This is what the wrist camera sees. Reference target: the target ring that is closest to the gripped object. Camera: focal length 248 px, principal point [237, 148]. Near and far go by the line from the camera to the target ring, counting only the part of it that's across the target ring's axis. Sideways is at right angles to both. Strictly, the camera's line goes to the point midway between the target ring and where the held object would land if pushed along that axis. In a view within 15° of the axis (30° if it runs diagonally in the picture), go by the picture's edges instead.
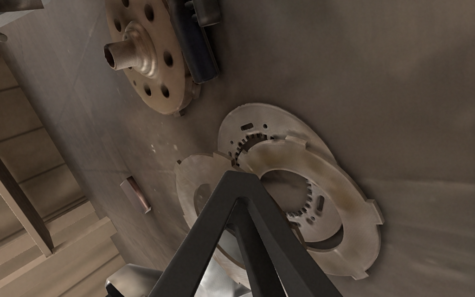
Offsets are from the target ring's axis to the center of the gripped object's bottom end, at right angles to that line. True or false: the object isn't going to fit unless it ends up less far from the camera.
True
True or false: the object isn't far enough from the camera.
False
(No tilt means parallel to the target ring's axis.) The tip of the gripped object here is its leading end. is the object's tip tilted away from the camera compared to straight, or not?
yes
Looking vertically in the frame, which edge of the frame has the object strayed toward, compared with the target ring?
The top edge
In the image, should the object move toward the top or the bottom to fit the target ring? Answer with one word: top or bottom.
bottom
